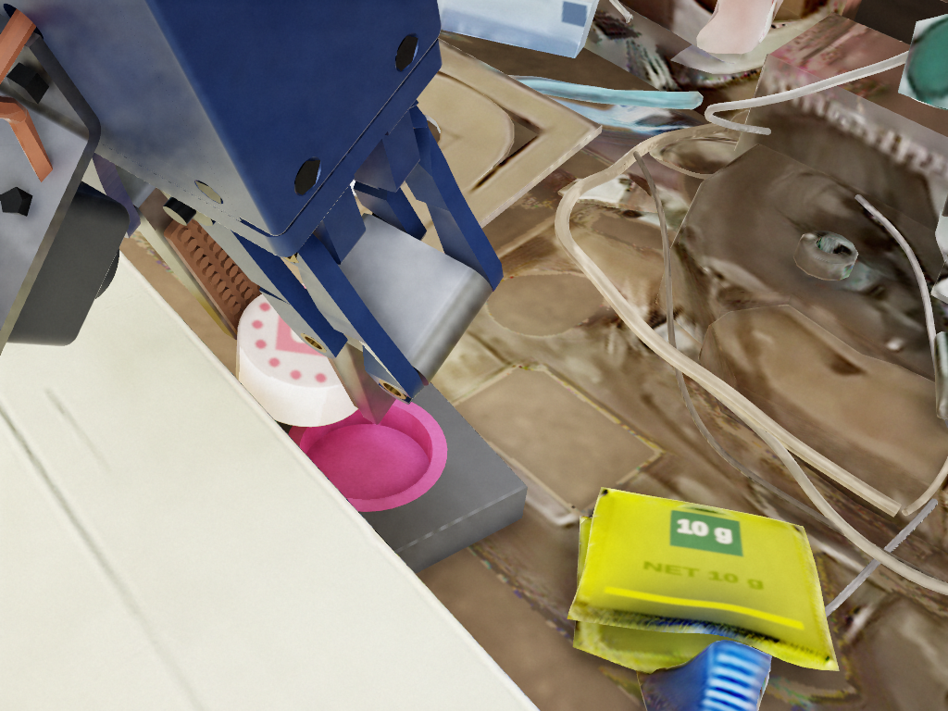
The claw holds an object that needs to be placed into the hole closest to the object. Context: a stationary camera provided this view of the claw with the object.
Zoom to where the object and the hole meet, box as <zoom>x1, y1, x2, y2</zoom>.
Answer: <zoom>90, 280, 470, 660</zoom>
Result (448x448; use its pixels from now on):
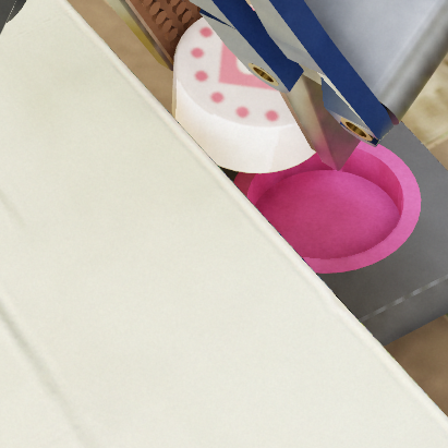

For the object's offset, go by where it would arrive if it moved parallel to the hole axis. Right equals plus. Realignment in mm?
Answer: 16.1 mm

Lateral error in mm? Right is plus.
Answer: -16.1 mm

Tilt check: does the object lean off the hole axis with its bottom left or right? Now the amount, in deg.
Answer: 7° left

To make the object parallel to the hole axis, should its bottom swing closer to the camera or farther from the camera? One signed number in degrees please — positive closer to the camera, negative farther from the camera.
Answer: 8

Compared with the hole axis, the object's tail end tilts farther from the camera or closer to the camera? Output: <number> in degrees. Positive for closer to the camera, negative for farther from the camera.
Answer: 8

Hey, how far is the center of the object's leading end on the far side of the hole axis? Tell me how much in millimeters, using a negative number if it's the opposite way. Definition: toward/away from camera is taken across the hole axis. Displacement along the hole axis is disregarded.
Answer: 3.2
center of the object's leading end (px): (253, 109)
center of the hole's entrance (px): (325, 198)
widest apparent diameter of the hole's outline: 157 px
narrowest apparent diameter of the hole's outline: 115 px
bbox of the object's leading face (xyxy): [171, 49, 332, 173]
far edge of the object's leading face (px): (255, 50)
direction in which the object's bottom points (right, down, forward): [-0.22, 0.64, 0.74]
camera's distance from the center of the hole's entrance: 28.0 cm
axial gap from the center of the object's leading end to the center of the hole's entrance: 25.8 mm
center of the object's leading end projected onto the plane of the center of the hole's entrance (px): (256, 189)
